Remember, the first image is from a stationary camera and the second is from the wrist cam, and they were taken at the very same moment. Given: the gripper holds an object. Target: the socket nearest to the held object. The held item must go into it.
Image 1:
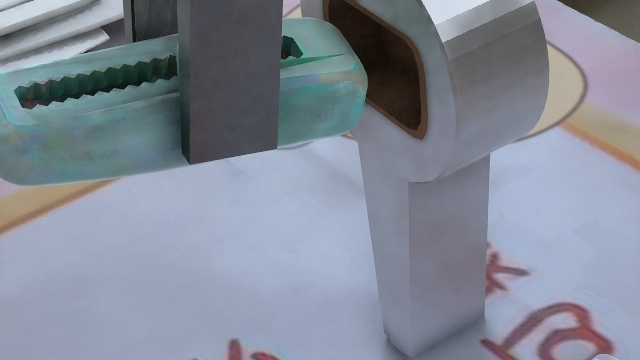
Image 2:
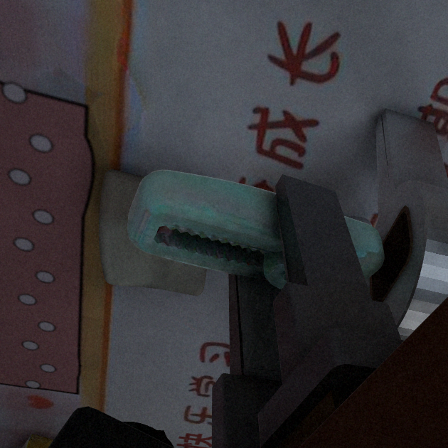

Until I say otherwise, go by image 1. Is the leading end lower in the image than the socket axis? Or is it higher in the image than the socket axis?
higher
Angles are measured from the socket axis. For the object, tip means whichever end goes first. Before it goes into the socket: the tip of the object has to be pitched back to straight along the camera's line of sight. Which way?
Away from the lens
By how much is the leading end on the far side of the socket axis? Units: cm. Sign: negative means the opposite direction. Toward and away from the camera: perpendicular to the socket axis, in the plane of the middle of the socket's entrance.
-0.2
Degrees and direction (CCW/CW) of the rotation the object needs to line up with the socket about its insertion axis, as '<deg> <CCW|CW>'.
7 CCW
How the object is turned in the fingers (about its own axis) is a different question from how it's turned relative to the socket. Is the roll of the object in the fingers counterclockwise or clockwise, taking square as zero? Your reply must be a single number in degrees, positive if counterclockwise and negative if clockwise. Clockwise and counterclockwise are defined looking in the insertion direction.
-11
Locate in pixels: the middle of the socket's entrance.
(373, 62)
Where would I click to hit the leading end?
(352, 68)
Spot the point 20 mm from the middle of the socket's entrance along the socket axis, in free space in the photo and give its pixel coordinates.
(286, 102)
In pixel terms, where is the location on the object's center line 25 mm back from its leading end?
(228, 90)
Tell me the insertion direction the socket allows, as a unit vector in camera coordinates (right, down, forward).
[0.82, -0.40, 0.40]
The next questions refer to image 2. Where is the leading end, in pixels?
(371, 262)
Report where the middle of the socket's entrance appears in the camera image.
(389, 260)
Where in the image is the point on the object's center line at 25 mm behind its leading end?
(296, 245)
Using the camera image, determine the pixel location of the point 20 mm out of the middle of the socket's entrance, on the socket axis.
(327, 245)
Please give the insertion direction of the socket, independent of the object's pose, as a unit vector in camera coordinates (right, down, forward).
[0.94, 0.23, 0.25]
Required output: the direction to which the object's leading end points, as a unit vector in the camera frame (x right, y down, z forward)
[0.86, 0.22, 0.46]
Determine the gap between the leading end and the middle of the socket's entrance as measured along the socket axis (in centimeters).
0.6 cm
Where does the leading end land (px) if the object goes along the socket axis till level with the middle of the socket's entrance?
(388, 266)
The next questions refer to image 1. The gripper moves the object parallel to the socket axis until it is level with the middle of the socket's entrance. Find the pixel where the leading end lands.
(376, 57)
